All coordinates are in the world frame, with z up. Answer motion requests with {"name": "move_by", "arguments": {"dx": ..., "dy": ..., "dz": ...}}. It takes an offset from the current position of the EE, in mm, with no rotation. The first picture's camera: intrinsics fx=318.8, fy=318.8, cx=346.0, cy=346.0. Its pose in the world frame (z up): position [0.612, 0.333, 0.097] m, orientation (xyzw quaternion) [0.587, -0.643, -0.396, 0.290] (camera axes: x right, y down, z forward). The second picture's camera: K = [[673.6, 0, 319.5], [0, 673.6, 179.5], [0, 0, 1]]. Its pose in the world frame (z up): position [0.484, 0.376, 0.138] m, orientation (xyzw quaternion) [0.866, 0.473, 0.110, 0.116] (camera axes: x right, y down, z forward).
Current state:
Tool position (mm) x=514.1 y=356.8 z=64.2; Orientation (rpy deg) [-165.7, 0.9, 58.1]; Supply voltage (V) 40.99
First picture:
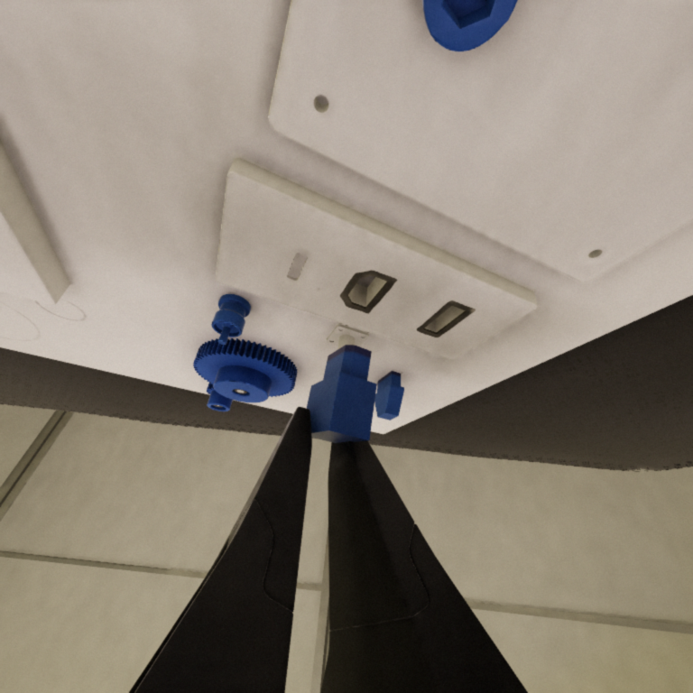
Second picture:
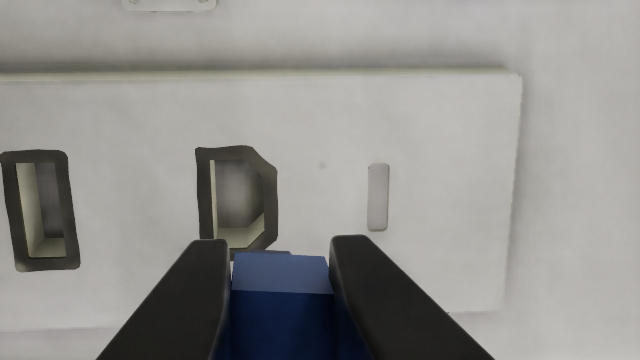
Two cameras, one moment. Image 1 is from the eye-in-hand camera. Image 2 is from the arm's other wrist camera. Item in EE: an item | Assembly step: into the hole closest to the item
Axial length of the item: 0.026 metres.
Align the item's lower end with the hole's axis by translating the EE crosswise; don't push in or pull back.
{"name": "move_by", "arguments": {"dx": -6.9, "dy": -3.0, "dz": 0.0}}
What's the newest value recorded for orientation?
[-165.7, 0.9, 58.1]
